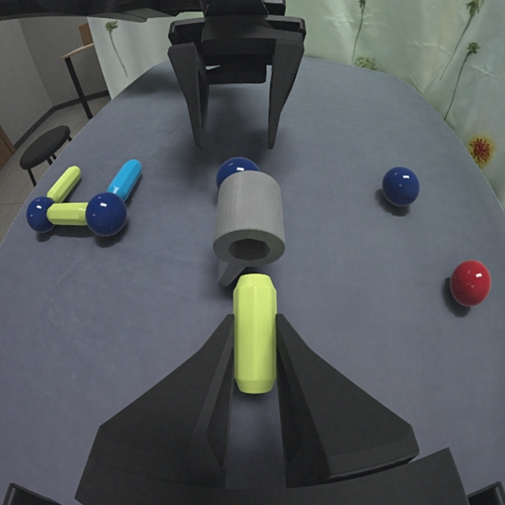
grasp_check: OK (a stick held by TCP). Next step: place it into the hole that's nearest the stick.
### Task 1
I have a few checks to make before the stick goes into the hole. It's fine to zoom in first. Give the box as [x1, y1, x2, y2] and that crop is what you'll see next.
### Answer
[60, 190, 330, 460]
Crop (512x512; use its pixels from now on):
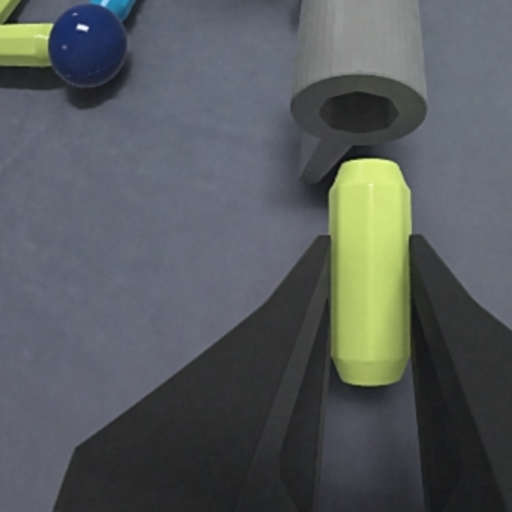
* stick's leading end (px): (369, 165)
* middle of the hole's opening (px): (358, 114)
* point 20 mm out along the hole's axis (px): (358, 189)
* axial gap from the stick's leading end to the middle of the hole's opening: 12 mm
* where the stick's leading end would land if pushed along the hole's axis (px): (369, 121)
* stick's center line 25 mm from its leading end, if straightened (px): (369, 266)
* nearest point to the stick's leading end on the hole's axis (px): (358, 158)
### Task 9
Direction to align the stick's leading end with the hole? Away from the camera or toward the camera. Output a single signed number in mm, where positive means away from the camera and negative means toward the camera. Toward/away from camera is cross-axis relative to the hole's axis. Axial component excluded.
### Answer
-4
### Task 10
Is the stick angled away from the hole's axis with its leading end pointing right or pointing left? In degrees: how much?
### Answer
1° left
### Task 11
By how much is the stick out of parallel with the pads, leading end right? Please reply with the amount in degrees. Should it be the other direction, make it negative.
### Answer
0
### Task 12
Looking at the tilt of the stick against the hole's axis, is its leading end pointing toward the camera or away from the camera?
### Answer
toward
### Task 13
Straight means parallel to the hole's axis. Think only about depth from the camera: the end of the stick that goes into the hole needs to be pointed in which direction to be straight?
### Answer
Away from the camera
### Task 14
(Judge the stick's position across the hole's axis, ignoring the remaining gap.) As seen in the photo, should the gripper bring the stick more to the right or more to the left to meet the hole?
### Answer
It should bring it more to the left.
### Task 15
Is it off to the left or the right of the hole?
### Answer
right
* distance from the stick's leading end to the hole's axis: 5 mm
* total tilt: 12°
